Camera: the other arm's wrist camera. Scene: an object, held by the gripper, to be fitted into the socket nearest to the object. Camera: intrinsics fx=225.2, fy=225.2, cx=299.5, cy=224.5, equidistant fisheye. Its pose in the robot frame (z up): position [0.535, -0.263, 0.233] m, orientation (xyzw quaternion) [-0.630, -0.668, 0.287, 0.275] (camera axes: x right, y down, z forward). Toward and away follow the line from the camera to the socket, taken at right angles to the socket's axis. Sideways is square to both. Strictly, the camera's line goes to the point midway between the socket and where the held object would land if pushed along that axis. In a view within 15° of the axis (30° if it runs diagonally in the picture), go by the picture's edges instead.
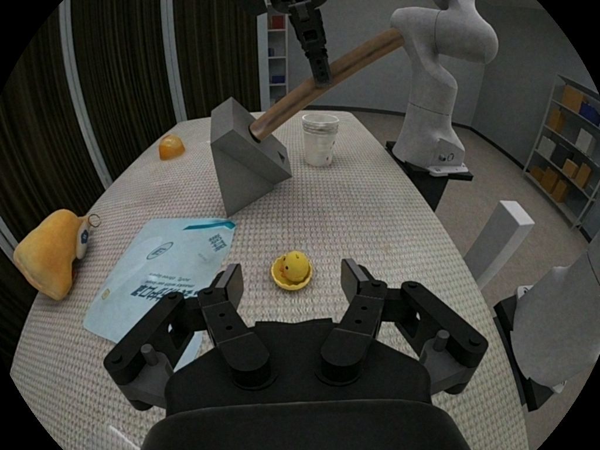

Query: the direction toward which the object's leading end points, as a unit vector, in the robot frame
[0.04, -0.78, -0.63]
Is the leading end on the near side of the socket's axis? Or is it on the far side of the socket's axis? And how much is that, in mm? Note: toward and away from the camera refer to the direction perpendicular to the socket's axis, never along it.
Unclear from this view: somewhere between 8 mm to the near side and 8 mm to the far side. A closer look or another angle would help.
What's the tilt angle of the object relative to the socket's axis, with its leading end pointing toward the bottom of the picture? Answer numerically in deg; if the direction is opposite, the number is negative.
11
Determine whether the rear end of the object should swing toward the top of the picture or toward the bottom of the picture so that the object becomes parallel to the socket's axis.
Down
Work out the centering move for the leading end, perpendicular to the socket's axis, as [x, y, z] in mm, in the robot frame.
[-0.4, 0.1, -0.2]
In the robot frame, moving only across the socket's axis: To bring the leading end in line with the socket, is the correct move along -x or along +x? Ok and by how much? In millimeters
Can't tell exactly from this view: somewhere between 7 mm -x and 8 mm +x. A closer look or another angle would help.
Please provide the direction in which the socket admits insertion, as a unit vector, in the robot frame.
[0.00, -0.88, -0.48]
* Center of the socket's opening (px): [254, 134]
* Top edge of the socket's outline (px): [249, 125]
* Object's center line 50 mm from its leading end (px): [282, 111]
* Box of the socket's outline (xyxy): [248, 124, 260, 143]
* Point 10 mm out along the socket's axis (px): [260, 130]
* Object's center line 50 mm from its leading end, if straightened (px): [286, 116]
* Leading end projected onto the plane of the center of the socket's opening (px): [254, 134]
